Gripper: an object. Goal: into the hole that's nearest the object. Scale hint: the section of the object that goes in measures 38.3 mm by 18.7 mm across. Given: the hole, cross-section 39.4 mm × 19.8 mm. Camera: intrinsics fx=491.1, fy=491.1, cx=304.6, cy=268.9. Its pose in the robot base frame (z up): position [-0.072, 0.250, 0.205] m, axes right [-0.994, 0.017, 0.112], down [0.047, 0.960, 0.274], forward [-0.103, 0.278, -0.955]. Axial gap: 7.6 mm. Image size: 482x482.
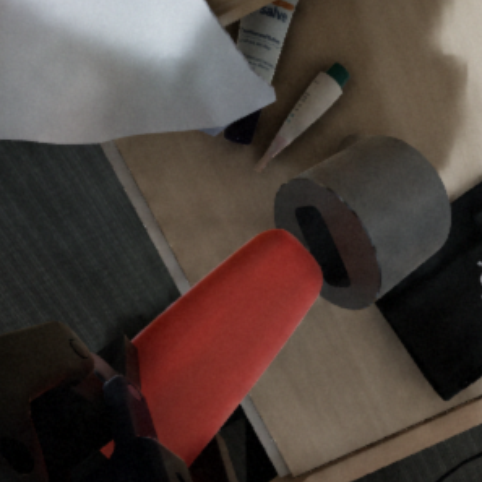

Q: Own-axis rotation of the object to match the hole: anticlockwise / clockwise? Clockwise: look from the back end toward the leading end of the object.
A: Clockwise
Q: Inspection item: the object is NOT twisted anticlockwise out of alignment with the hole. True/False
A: False
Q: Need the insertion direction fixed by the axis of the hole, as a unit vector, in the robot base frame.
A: [-0.79, -0.33, -0.52]
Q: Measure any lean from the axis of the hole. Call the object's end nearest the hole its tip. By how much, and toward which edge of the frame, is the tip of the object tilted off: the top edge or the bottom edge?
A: 12° toward the top edge
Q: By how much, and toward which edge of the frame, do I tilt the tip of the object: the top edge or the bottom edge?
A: 12° toward the bottom edge
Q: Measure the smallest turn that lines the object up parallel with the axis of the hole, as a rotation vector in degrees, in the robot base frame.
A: [4, 7, -9]
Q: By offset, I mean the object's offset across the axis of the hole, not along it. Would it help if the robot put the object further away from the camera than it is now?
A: No
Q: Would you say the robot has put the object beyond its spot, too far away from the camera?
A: Yes
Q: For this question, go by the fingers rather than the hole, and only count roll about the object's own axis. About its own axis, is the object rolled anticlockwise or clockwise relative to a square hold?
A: Anticlockwise
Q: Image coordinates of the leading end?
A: (300, 249)
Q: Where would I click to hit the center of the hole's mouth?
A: (322, 247)
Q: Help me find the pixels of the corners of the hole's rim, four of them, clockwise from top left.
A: (291, 208), (318, 204), (354, 288), (326, 286)
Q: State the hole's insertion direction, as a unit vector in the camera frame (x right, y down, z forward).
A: [0.72, -0.49, 0.49]
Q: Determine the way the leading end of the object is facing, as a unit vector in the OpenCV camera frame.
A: [0.58, -0.65, 0.49]
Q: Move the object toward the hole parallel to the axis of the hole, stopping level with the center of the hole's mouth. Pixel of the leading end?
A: (312, 241)
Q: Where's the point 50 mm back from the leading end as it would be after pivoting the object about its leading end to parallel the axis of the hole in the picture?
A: (204, 312)
